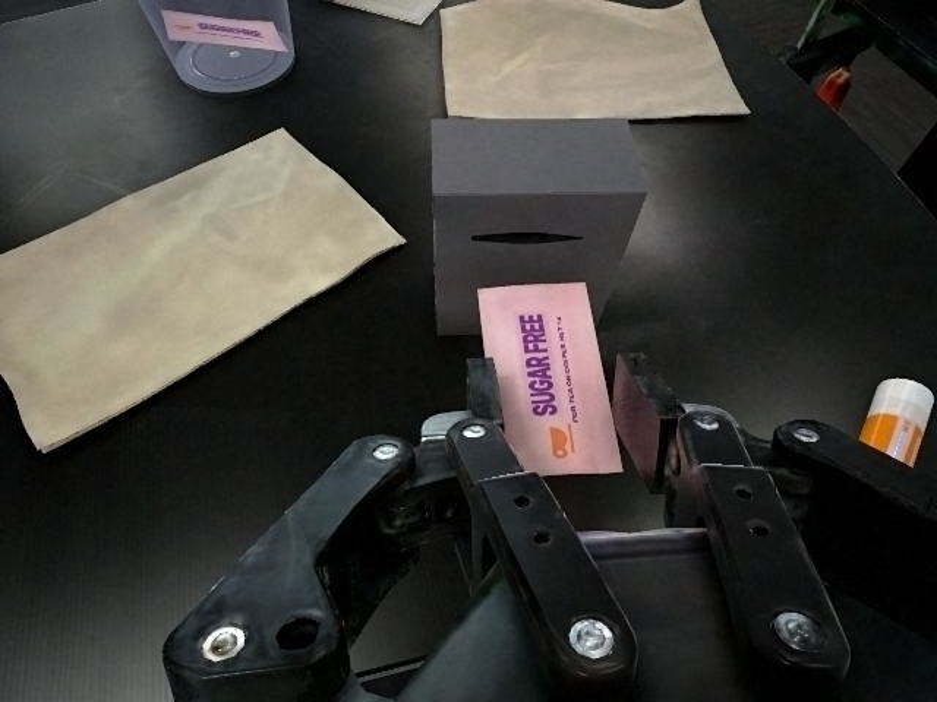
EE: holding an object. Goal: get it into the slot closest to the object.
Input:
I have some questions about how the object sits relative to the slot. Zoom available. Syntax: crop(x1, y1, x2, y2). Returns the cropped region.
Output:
crop(340, 170, 770, 600)
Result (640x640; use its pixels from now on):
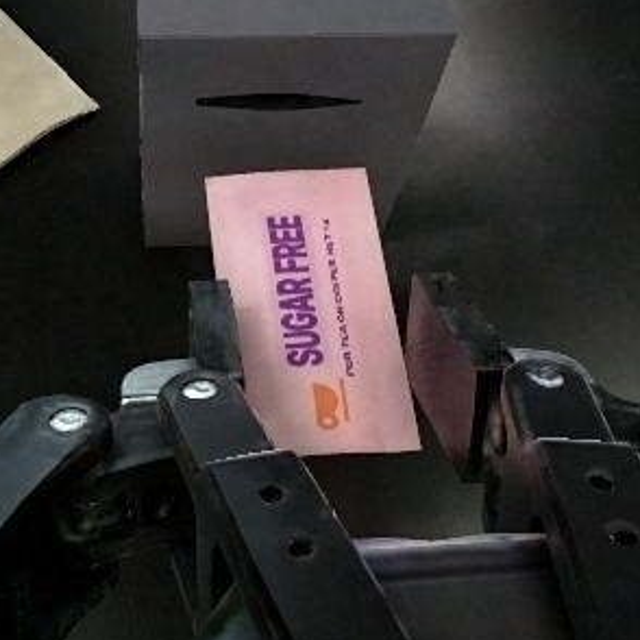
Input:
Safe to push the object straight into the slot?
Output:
Not yet. Swing the object's back end 6 deg closer to the camera, pivoting on its leading end. Then guide it straight in.
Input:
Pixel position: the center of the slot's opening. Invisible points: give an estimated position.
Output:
(279, 102)
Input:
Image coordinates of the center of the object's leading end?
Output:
(285, 171)
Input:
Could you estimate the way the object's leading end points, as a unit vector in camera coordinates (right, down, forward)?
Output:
[-0.08, -0.89, 0.44]
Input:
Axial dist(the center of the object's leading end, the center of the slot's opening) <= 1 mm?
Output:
no
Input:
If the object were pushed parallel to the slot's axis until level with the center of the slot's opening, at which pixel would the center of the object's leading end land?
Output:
(276, 102)
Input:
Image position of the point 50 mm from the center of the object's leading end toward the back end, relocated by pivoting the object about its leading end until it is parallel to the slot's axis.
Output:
(313, 384)
